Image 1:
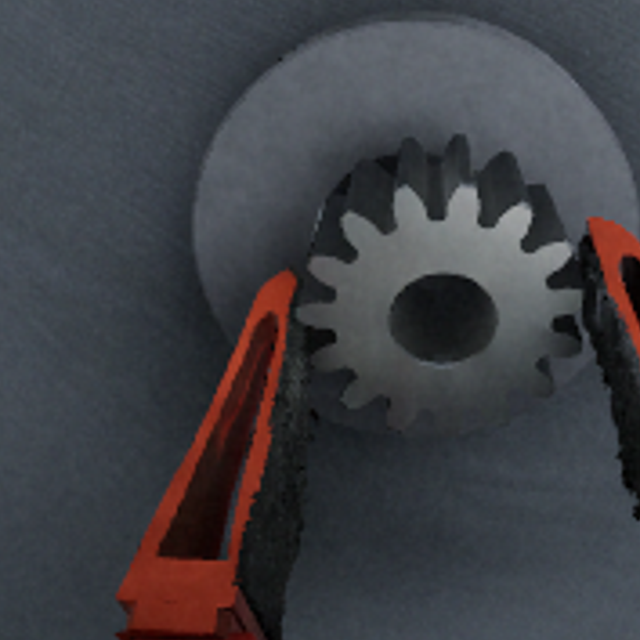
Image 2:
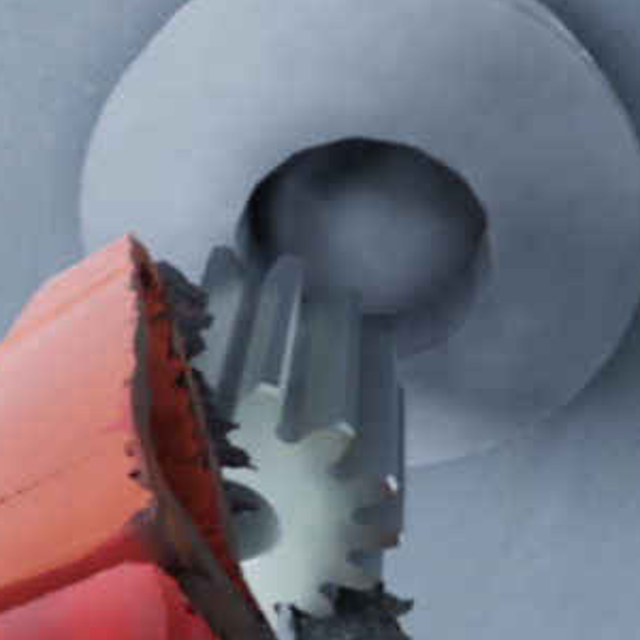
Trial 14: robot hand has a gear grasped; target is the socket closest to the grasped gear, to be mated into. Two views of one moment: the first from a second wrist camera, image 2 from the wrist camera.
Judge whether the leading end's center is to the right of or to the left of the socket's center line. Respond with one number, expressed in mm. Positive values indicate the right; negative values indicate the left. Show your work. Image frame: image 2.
Leading end at (245, 383), socket at (364, 260)
Gap along the axis ≈ 33.7 mm
Pushed straight in, it lands at (276, 252)
Its miss has a component of 88.4 px to the left
Scale that way ≈ 6.0 px/mm
Offset = 88.4 / 6.0 = 14.7 mm
Answer: -14.7

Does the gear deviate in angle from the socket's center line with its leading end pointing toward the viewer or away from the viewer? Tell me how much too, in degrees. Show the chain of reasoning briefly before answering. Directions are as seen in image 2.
If it were straight, the gear would be seen about 41° from end-on
It's seen about 40° from end-on
Its back end leans 41 - 40 = 1° toward the viewer, so its leading end points away from the viewer
Answer: Away, 1 degree

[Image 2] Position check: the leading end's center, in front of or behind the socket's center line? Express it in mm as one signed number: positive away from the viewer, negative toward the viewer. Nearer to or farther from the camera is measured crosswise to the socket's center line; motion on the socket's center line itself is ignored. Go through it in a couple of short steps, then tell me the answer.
Image 2: leading end at (245, 383), socket at (364, 260)
Image 1: leading end at (440, 251), socket at (414, 250)
Let g be the gap along the axis, d the offset away from image 2's camera, and s the offset to the right in image 2
s ≈ -14.7 mm
In image 2 it looks 17.4 mm out along the axis: 0.52 g + 0.85 d + 0.09 s = 17.4
In image 1 it looks -0.2 mm out along the axis: 0.38 g - 0.35 d + 0.86 s = -0.2
Solving: g = 33.9 mm, d = 1.3 mm
Answer: +1.3

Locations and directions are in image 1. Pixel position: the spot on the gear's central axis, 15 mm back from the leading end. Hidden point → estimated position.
(441, 290)

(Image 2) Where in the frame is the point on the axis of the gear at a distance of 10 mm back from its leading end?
(233, 433)

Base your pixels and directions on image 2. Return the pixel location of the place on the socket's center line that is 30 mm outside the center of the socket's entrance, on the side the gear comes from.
(356, 376)

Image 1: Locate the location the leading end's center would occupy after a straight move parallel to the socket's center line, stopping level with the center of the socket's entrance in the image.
(440, 190)

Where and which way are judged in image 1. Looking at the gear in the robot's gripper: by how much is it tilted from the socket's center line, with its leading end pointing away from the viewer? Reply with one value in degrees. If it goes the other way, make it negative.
-1

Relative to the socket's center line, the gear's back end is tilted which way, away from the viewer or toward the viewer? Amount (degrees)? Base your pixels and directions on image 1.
Away, 1 degree

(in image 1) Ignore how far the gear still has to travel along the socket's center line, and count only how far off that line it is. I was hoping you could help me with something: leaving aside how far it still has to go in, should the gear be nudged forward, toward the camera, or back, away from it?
back
